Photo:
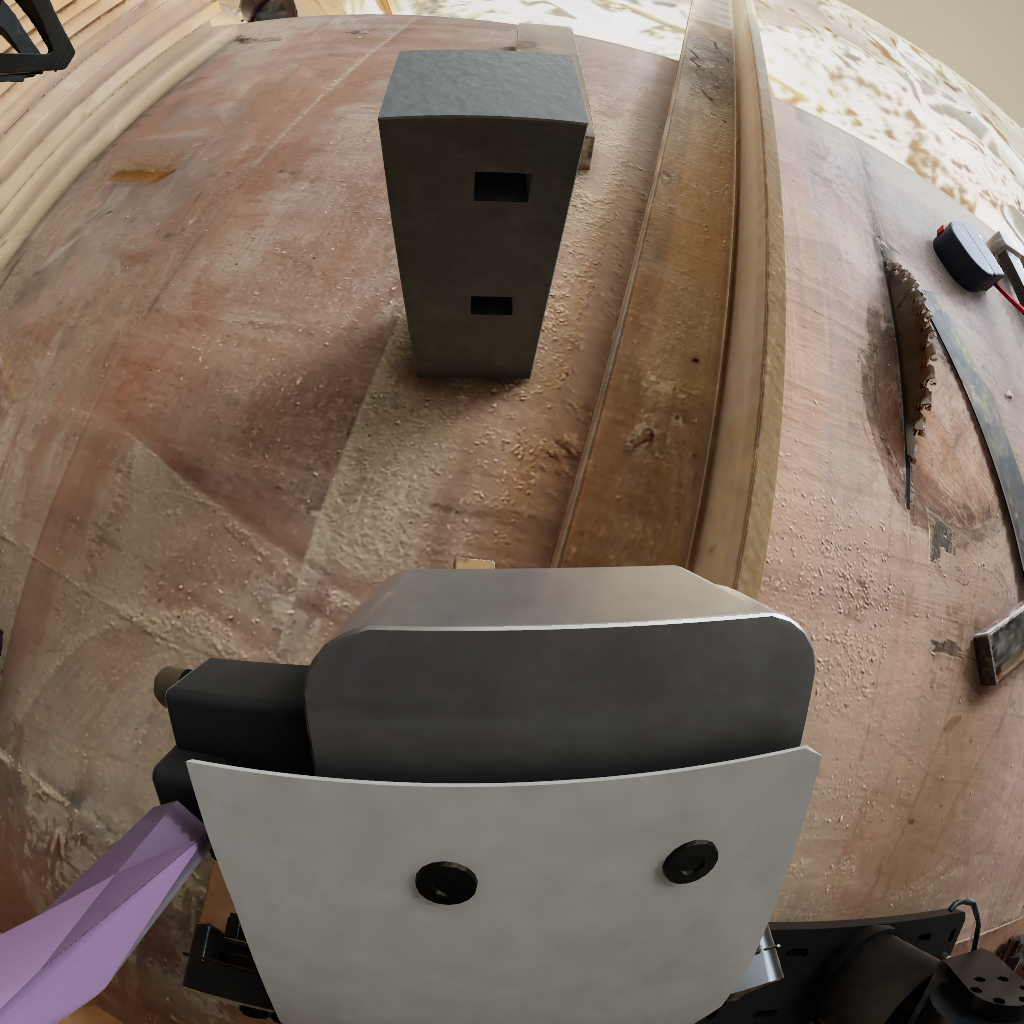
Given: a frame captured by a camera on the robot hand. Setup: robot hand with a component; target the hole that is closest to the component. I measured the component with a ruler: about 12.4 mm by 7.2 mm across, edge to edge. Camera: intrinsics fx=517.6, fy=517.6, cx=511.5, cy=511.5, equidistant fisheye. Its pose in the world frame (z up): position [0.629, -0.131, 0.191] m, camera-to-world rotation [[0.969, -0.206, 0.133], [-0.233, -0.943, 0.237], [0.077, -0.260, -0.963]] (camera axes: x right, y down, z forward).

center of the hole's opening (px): (492, 305)
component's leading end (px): (473, 560)
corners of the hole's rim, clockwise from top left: (471, 296), (514, 297), (512, 315), (470, 314)
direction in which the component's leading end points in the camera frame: [-0.02, -0.96, 0.28]
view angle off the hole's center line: 52°
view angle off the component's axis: 79°
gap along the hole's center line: 106 mm
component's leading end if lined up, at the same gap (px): (494, 565)
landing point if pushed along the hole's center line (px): (475, 288)
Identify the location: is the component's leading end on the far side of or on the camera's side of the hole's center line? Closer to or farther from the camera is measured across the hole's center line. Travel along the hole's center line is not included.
camera's side
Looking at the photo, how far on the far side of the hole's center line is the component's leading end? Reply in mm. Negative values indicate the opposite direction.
-11
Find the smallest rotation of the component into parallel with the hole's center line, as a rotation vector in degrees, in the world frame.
[1, 0, 0]
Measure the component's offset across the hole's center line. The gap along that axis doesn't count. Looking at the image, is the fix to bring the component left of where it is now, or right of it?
The fix is to bring it right.
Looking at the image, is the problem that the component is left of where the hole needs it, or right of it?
It's left of it.
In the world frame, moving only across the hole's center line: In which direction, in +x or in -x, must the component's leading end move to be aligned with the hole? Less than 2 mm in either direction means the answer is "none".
+x
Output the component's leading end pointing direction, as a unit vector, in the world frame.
[0.22, 0.98, -0.02]
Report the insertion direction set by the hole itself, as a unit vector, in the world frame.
[0.21, 0.98, 0.00]
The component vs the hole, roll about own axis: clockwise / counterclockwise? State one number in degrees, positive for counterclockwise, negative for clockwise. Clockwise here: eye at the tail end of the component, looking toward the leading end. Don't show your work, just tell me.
-6
